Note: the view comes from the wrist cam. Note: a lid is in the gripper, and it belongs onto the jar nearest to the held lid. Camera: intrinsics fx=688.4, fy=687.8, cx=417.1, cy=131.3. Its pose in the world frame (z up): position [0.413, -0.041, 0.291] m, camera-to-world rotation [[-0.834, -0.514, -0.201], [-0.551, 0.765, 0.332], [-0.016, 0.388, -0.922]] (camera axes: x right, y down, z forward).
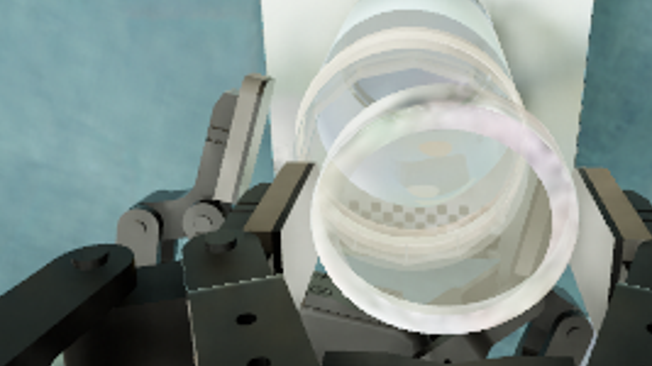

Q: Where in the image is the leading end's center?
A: x=444, y=202
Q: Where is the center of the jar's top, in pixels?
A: x=409, y=167
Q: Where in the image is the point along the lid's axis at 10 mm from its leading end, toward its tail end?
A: x=444, y=226
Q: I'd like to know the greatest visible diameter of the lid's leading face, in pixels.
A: 252 px
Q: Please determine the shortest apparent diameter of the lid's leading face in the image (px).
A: 221 px
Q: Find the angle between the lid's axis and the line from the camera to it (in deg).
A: 28.7°
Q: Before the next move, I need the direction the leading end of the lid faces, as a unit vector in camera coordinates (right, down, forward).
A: [0.02, -0.39, 0.92]
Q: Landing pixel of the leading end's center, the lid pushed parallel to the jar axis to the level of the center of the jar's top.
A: x=444, y=199
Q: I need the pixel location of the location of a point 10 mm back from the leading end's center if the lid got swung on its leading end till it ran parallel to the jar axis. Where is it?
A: x=445, y=226
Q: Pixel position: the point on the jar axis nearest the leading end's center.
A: x=409, y=170
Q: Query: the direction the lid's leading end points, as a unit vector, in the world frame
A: [-0.01, 0.00, -1.00]
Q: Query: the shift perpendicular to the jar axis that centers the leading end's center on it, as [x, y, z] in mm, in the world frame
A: [10.7, -2.5, 0.0]
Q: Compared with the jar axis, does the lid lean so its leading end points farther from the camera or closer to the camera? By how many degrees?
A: 0.0°
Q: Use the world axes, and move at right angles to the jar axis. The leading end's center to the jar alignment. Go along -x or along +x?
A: +x
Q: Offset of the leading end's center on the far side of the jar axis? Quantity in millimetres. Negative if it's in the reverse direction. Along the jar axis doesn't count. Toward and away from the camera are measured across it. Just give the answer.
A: 8.0
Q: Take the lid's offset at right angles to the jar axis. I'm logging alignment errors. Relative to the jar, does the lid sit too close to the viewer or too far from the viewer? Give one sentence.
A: It sits too far from the viewer.
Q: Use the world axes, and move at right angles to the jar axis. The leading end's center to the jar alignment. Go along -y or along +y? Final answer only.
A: -y
